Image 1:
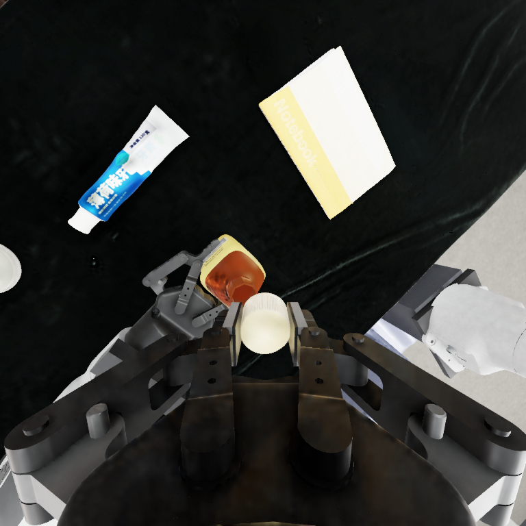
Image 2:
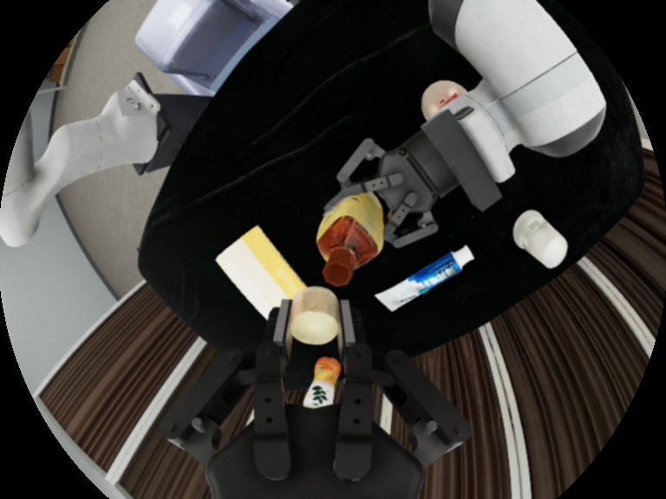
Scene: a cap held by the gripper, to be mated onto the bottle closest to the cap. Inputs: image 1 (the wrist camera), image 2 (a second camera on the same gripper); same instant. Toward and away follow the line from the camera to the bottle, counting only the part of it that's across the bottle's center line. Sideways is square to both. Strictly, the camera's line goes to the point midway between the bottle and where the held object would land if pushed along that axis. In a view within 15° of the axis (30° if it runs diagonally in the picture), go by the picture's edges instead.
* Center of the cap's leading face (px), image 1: (265, 313)
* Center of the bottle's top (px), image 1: (244, 297)
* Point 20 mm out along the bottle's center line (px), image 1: (249, 305)
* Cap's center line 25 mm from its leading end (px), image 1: (265, 332)
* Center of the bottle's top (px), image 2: (336, 274)
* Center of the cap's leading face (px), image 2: (314, 303)
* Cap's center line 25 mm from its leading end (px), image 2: (314, 329)
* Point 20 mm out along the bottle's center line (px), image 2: (331, 289)
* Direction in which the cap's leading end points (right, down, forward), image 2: [-0.05, -0.44, 0.90]
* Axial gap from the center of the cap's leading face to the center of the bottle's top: 37.1 mm
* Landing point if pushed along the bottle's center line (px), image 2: (326, 273)
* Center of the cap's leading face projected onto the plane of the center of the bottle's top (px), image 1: (254, 295)
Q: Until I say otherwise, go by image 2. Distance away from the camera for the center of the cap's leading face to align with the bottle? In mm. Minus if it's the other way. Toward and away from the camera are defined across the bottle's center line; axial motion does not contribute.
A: -2.6
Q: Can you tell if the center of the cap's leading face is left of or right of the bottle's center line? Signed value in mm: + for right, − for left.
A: -8.0
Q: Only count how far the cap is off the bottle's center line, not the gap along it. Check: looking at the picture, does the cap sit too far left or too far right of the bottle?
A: Too far left
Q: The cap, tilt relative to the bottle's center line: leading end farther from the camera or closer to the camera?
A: Farther
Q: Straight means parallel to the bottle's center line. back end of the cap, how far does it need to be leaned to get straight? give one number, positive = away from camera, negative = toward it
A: +6°
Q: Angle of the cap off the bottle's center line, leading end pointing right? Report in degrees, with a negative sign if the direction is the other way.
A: -13
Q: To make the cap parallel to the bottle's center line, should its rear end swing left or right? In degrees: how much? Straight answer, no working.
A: Left, 13 degrees
